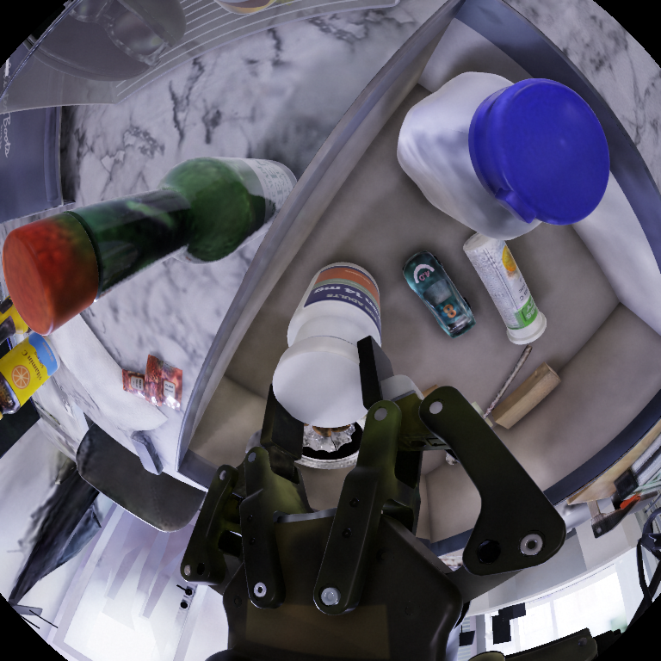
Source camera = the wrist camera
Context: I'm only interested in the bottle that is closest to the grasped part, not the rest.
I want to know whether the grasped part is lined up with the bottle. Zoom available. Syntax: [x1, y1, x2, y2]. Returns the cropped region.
[240, 290, 410, 460]
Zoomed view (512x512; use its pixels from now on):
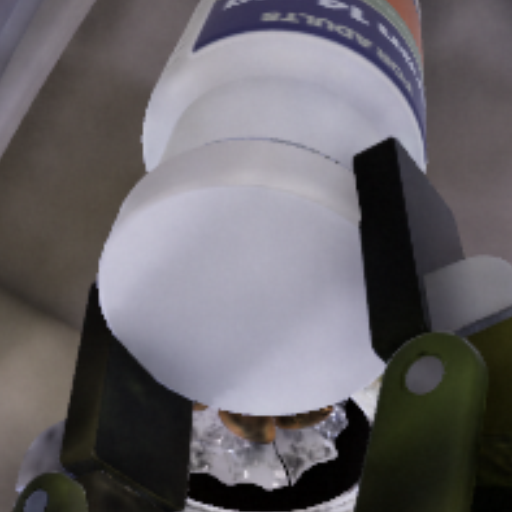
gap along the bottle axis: 3.0 mm
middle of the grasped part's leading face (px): (258, 268)

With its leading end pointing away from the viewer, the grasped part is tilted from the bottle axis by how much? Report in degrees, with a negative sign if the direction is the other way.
1

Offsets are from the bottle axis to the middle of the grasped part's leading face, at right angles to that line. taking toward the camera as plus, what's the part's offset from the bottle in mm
-1.7 mm

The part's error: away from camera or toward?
Away from the camera.
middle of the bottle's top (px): (262, 248)
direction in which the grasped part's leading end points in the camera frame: [0.11, -0.49, 0.86]
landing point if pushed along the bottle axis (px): (261, 256)
